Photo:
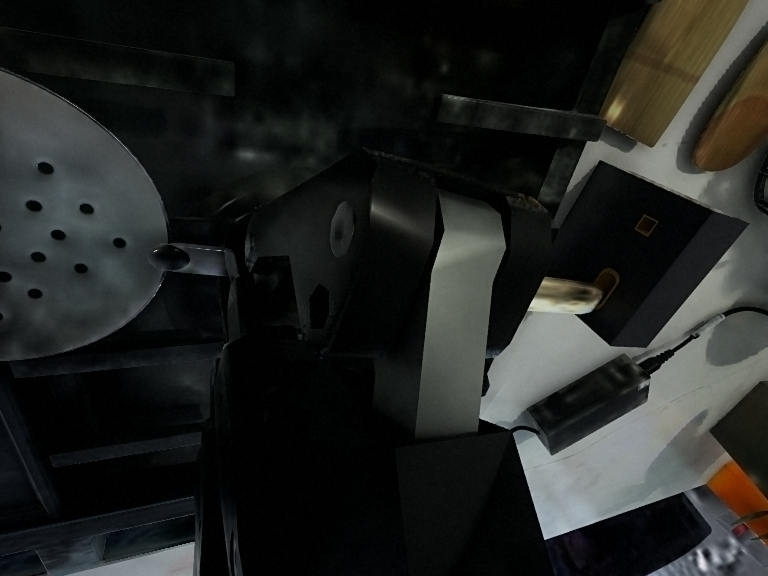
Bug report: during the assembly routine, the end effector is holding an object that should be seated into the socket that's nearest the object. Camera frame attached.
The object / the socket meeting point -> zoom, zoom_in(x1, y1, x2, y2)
zoom_in(520, 240, 630, 350)
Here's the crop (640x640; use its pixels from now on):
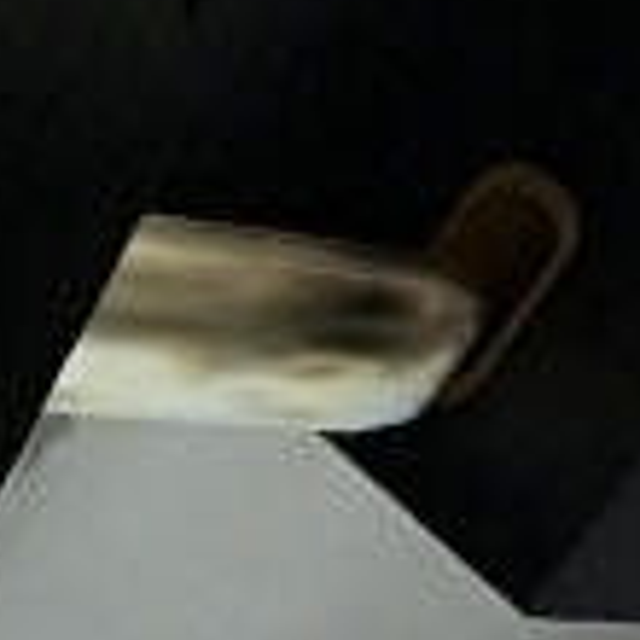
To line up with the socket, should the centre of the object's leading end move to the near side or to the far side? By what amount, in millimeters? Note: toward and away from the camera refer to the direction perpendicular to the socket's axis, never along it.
2.5 mm to the near side
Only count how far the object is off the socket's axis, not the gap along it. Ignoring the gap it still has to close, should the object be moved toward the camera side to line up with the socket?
Yes
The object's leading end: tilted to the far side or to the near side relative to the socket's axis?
far side
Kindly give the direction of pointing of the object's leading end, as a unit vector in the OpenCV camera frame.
[0.86, 0.08, 0.51]
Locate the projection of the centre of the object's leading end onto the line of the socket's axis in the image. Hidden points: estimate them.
(467, 284)
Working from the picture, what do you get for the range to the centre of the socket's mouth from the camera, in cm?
26.9 cm
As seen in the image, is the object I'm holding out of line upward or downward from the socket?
downward
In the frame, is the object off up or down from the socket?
down
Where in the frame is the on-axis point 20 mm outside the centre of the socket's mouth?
(340, 266)
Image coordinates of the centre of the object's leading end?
(433, 347)
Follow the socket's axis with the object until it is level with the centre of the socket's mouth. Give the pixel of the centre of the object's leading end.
(440, 348)
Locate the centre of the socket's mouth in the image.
(474, 285)
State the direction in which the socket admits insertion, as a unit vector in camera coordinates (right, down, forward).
[0.88, 0.09, 0.46]
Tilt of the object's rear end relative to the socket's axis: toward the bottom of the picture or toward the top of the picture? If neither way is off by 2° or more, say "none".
none
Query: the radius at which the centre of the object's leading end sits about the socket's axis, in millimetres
7.2
